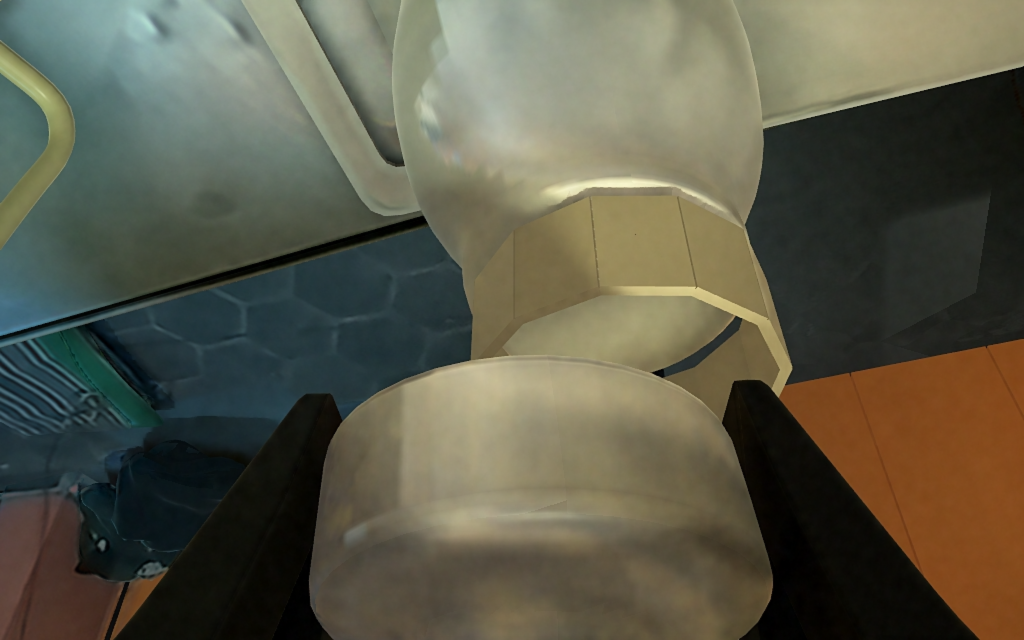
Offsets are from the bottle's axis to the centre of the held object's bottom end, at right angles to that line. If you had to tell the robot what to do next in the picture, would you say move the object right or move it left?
I'd say move it right.

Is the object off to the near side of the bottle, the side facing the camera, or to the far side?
near
